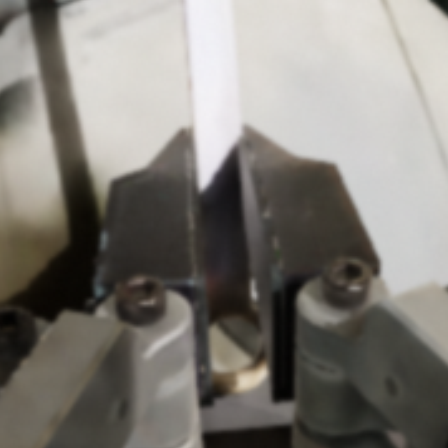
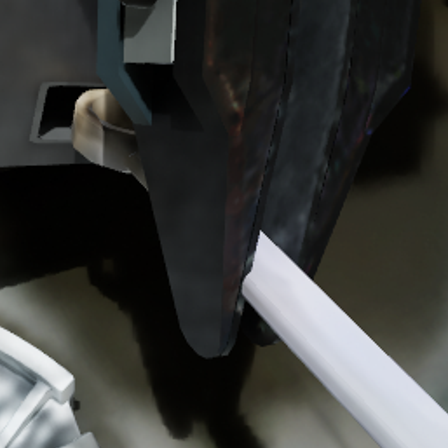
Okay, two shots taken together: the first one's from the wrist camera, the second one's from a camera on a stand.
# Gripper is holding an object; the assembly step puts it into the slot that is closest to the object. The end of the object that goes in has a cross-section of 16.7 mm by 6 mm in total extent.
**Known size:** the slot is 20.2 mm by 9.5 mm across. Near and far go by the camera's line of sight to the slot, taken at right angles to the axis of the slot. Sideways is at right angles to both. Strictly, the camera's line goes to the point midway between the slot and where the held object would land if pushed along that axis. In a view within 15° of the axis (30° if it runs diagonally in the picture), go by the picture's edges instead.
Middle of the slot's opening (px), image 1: [230, 388]
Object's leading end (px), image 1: [230, 389]
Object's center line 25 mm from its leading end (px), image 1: [223, 254]
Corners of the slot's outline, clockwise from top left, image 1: [175, 384], [282, 375], [289, 390], [174, 400]
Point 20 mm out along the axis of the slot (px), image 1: [222, 282]
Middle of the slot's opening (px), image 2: [98, 113]
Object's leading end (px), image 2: [102, 104]
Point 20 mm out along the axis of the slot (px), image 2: [162, 180]
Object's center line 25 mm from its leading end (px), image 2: [183, 188]
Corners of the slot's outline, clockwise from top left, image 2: [47, 84], [158, 88], [142, 138], [36, 140]
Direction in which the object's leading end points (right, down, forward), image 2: [-0.51, -0.62, 0.60]
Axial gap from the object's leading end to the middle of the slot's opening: 0.3 mm
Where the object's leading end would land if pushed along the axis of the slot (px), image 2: [101, 103]
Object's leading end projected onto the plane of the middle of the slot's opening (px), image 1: [231, 391]
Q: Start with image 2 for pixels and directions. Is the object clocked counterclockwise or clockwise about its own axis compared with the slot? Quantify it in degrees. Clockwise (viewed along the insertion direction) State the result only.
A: 3° counterclockwise
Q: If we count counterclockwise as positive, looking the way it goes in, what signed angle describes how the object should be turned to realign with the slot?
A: -3°
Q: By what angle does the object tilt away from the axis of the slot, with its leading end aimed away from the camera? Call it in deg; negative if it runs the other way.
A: +1
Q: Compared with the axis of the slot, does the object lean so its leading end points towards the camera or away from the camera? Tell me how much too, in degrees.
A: 1° away
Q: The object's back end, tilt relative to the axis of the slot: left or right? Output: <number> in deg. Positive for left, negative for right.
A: 0
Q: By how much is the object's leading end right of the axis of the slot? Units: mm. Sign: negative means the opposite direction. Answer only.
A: +1.5
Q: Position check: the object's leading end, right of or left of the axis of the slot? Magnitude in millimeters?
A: 1.5 mm right
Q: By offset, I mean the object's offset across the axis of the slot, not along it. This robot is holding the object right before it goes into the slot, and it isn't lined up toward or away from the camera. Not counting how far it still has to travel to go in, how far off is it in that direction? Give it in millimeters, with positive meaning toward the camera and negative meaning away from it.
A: +1.2 mm
